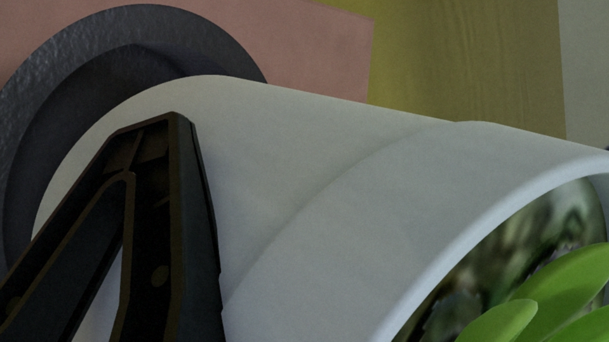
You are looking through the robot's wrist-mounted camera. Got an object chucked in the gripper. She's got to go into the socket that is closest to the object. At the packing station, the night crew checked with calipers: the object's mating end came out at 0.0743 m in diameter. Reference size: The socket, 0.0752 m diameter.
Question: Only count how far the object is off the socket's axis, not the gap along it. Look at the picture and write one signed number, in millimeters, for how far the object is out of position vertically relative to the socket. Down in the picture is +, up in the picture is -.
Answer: +3.5 mm

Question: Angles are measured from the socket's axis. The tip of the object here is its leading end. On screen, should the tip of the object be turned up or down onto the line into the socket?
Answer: down

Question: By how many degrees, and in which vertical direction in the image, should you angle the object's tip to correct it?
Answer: 14° down

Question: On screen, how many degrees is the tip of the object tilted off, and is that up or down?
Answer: 14°, up

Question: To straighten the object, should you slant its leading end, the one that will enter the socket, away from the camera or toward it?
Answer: toward
